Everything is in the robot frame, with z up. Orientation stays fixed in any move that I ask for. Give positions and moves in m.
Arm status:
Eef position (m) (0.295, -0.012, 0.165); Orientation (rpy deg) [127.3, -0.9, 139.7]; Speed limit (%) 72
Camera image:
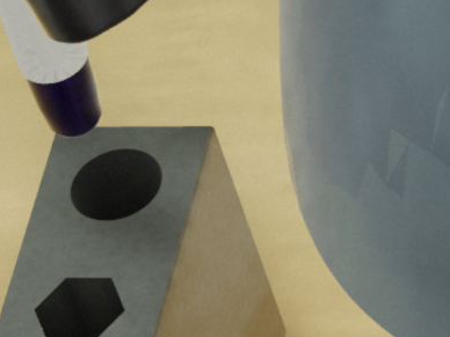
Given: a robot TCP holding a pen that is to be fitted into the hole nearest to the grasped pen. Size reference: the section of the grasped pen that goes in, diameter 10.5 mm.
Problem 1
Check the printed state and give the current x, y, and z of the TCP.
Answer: (0.295, -0.012, 0.165)
